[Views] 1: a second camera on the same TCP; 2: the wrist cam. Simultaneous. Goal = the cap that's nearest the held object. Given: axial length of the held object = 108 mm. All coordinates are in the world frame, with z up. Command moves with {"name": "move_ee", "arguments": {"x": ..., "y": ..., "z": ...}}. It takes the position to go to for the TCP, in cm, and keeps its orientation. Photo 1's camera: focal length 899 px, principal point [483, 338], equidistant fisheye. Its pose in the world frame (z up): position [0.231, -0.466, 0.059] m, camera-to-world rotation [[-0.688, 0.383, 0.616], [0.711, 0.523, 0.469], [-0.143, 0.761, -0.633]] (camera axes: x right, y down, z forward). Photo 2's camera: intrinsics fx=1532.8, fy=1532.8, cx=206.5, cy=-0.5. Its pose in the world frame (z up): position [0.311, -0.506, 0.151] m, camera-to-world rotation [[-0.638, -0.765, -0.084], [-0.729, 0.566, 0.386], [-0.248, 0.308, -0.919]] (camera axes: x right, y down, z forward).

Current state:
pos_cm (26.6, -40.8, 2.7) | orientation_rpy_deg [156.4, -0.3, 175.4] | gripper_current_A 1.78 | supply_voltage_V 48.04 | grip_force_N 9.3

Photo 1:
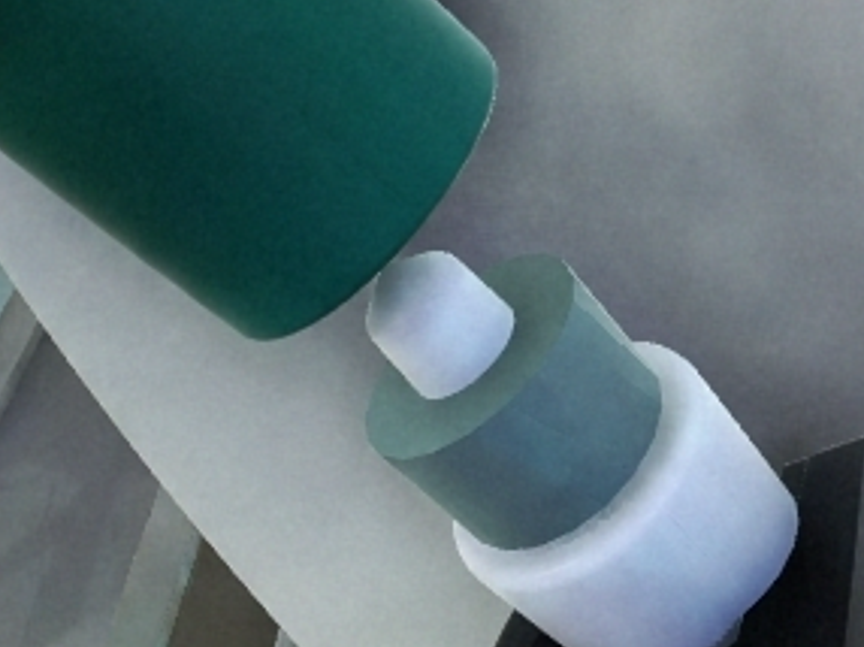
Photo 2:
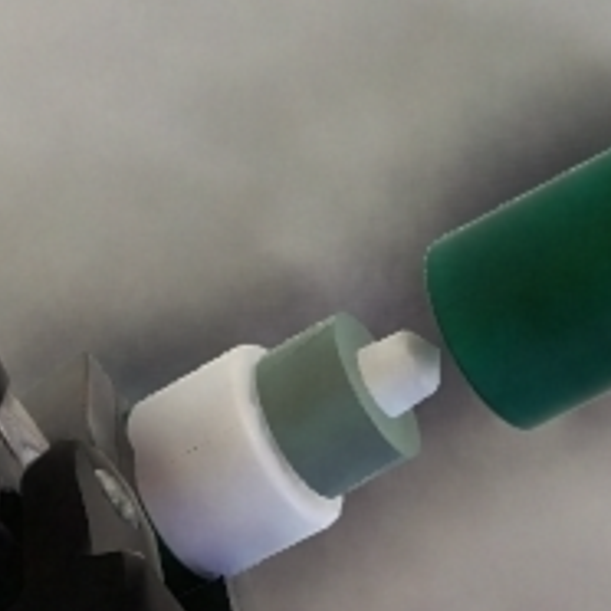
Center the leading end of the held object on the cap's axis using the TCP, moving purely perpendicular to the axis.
{"name": "move_ee", "arguments": {"x": 26.5, "y": -40.8, "z": 2.5}}
